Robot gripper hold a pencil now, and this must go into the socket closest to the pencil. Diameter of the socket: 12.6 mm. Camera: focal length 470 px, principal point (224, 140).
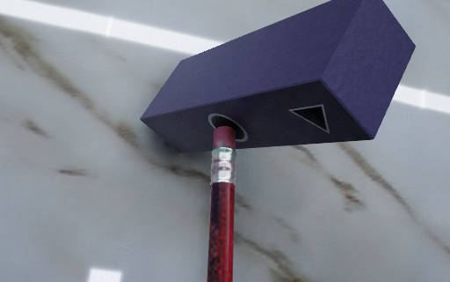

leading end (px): (224, 129)
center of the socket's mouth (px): (227, 127)
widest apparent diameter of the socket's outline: 38 px
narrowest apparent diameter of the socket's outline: 15 px
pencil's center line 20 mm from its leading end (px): (222, 187)
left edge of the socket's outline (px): (211, 117)
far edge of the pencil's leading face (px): (222, 134)
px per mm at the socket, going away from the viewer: 1.2
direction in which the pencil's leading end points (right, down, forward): [0.03, -0.91, 0.42]
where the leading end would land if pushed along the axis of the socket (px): (227, 125)
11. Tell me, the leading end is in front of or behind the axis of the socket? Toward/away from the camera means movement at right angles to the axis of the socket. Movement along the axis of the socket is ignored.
in front
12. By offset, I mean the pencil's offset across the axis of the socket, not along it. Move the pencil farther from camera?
Yes
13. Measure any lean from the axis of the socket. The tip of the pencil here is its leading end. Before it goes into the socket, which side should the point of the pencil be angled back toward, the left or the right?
It should be angled back toward the right.
